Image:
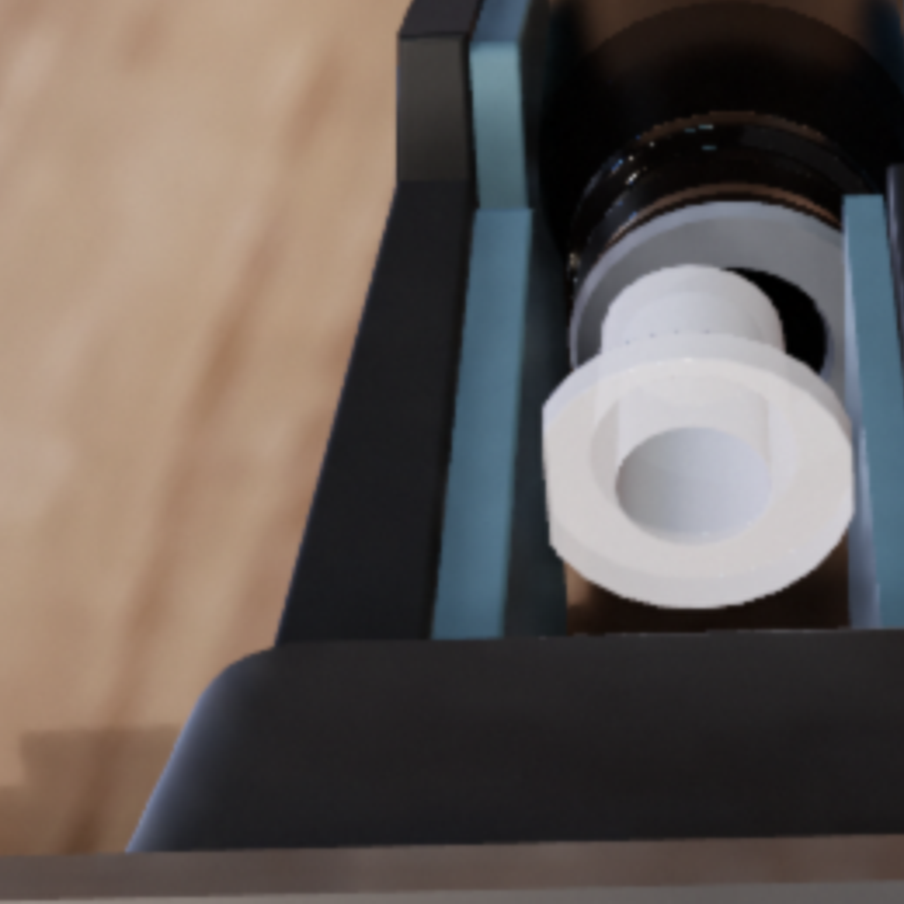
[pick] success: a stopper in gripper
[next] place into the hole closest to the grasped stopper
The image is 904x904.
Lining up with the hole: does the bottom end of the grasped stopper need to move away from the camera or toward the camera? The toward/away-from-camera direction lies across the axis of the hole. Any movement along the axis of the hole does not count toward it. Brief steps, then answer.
Leading end at [692, 336], hole at [734, 352]
Gap along the axis ≈ 5.3 mm
Pushed straight in, it lands at [691, 283]
Its miss has a component of 69.6 px toward the camera
Scale that way ≈ 14.72 px/mm
Offset = 69.6 / 14.72 = 4.7 mm
Answer: Away

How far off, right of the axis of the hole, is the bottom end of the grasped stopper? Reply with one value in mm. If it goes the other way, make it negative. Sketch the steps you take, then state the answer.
Leading end at [692, 336], hole at [734, 352]
Gap along the axis ≈ 5.3 mm
Pushed straight in, it lands at [691, 283]
Its miss has a component of 41.2 px left
Scale that way ≈ 17.42 px/mm
Offset = 41.2 / 17.42 = 2.4 mm
Answer: -2.4

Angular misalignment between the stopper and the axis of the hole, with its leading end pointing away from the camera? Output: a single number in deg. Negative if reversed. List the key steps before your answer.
Leading end at [692, 336]
10 mm back along its center line: [693, 457]
If it were straight, that would be at [693, 443]
The difference has a component of 14.4 px away from the camera
At about 15.82 px/mm, that's 14.4 / 15.82 = 0.9 mm
Its tail end leans asin(0.9 / 10) = 5° that way, so its leading end points toward the camera
Answer: -5
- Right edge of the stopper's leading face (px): [783, 334]
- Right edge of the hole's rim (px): [829, 351]
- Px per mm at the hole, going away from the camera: 14.5
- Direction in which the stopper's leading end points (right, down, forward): [0.01, -0.50, 0.86]
